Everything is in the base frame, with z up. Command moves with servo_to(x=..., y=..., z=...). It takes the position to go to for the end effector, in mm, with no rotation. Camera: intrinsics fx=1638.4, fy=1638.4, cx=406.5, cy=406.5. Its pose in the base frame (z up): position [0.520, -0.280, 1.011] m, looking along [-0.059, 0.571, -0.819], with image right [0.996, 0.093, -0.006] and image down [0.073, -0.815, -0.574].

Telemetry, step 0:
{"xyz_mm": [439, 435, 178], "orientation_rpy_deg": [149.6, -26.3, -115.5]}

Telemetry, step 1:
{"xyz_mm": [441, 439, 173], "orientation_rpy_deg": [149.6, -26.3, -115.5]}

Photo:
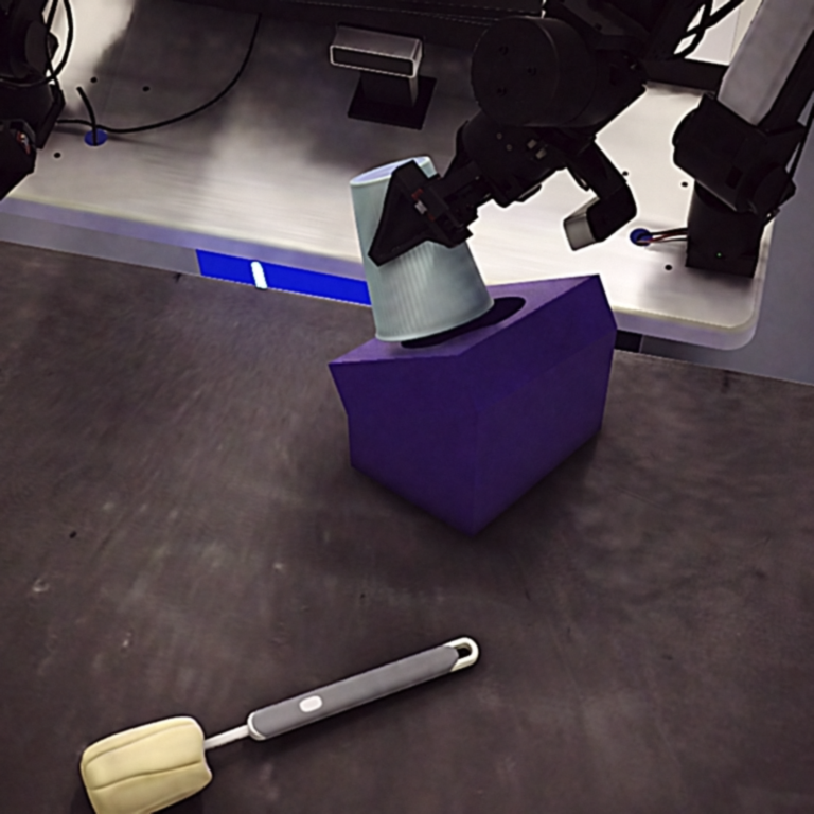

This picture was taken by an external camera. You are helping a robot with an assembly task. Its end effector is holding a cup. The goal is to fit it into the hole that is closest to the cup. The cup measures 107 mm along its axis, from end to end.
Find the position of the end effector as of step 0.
[439, 435, 178]
